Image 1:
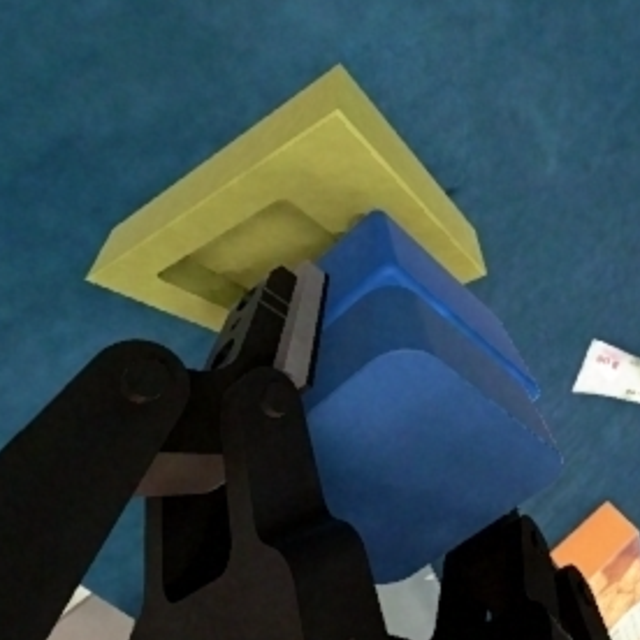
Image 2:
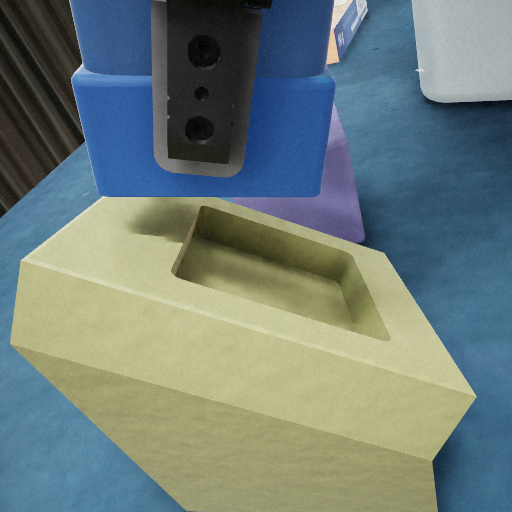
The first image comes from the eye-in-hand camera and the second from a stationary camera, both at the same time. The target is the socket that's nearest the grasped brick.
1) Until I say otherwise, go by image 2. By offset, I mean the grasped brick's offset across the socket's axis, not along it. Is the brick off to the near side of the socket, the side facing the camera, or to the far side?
far
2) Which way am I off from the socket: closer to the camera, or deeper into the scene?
Deeper into the scene.
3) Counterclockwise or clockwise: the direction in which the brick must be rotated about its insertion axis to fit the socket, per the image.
clockwise
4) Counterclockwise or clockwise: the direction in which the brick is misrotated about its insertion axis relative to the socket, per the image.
counterclockwise
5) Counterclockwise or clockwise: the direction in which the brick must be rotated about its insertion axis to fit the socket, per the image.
clockwise
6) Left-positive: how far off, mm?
34 mm
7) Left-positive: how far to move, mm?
-34 mm
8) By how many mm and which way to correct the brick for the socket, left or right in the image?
34 mm right
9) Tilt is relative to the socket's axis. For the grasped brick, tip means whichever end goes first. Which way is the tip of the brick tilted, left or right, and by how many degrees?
Right, 15 degrees
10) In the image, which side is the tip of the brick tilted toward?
Right
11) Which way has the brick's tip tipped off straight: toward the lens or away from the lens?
Away from the lens, by 18°.
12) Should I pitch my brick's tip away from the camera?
No.
